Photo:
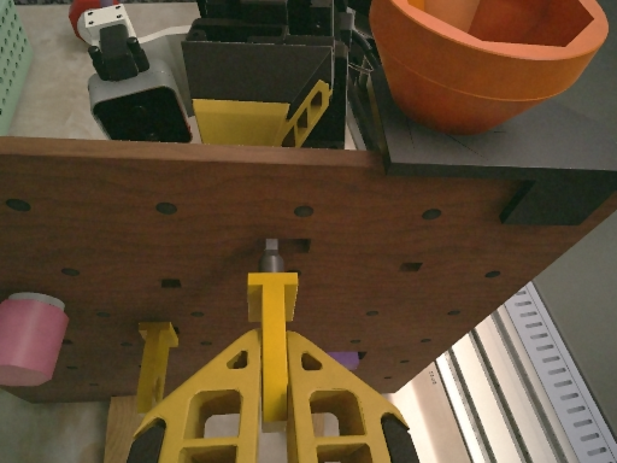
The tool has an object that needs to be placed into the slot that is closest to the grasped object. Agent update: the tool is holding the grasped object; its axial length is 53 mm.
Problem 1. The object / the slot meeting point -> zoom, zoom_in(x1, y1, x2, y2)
zoom_in(150, 190, 390, 430)
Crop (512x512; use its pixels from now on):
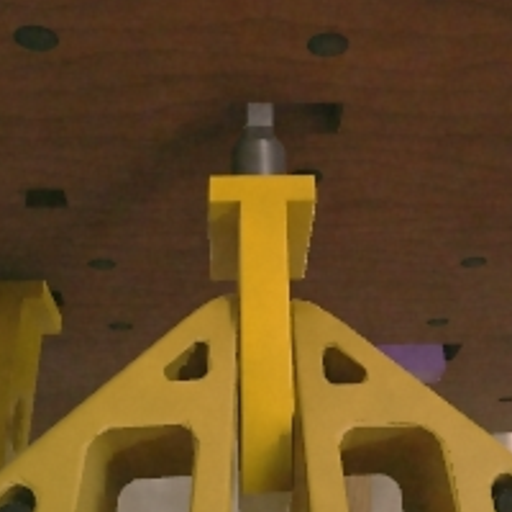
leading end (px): (257, 132)
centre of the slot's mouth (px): (284, 117)
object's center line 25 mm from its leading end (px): (260, 285)
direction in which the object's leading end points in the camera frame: [-0.07, -0.80, 0.60]
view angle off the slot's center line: 59 deg
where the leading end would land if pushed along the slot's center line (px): (257, 106)
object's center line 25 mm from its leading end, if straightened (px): (257, 289)

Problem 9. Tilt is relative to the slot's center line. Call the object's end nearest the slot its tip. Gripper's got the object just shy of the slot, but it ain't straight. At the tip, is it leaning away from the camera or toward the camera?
Away

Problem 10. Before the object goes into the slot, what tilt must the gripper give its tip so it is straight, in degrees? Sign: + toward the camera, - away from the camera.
+4°

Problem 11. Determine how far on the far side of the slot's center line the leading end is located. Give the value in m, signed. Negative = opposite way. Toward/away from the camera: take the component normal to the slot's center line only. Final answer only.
-0.0033
